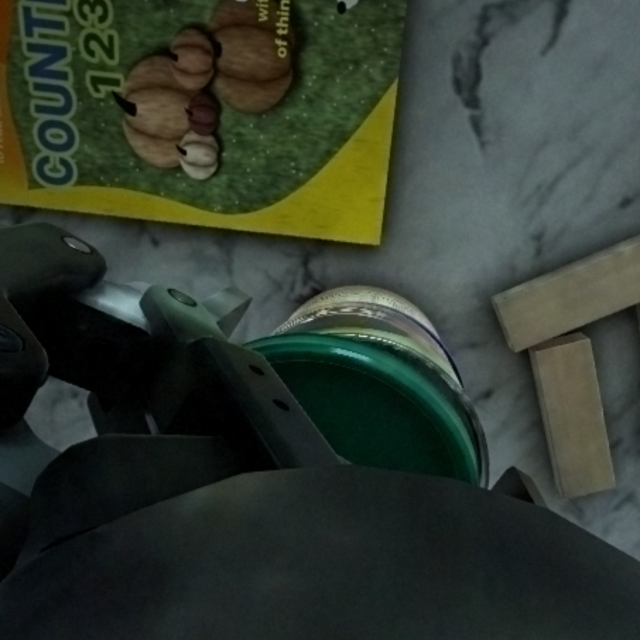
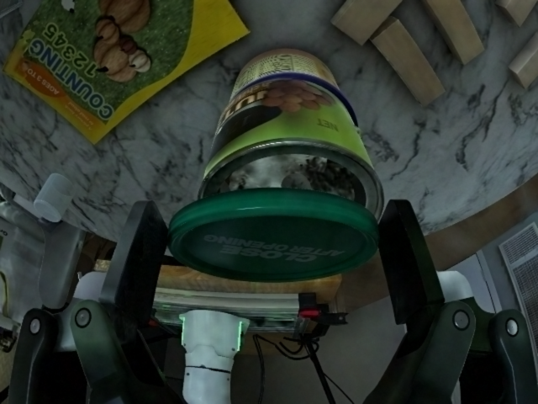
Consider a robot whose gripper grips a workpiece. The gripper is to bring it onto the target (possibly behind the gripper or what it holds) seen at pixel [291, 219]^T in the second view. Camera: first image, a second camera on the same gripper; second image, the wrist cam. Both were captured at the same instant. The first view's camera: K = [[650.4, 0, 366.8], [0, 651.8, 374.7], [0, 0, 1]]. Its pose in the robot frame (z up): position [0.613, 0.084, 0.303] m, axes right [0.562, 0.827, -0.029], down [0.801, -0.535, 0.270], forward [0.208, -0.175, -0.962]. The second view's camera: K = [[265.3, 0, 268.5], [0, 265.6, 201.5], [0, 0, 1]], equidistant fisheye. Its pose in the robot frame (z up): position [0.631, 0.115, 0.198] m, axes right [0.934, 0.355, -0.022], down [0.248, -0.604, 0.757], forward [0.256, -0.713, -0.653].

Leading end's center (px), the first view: (318, 479)
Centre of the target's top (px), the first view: (345, 475)
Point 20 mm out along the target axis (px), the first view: (340, 506)
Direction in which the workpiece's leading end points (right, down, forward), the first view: [0.12, -0.43, 0.90]
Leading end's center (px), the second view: (273, 243)
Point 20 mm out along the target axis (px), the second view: (292, 258)
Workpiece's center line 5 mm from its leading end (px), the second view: (273, 254)
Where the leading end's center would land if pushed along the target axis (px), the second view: (273, 219)
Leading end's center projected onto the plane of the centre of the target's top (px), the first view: (322, 461)
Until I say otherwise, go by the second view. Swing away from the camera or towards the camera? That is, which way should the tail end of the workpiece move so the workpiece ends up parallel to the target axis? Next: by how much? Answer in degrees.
11° towards
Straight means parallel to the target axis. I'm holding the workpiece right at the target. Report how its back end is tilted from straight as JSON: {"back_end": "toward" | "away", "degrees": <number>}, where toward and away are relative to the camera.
{"back_end": "away", "degrees": 11}
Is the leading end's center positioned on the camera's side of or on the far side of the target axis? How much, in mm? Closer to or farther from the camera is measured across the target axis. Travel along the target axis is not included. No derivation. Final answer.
0 mm
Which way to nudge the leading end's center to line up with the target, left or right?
Right
